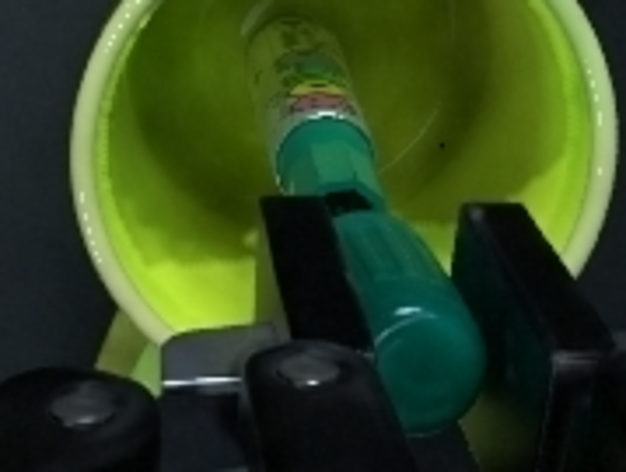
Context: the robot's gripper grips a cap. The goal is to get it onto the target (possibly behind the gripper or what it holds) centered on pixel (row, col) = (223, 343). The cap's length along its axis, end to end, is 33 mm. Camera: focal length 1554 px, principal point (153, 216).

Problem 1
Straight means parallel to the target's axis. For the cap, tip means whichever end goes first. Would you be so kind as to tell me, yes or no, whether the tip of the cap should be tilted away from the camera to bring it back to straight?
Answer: No
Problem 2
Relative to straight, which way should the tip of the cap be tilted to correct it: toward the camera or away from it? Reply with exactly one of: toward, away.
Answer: toward
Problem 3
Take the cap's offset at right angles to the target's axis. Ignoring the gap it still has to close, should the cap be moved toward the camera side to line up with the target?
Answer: No
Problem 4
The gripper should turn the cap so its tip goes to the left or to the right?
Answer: So the tip goes to the right.
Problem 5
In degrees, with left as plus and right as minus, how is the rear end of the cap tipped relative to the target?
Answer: -4°
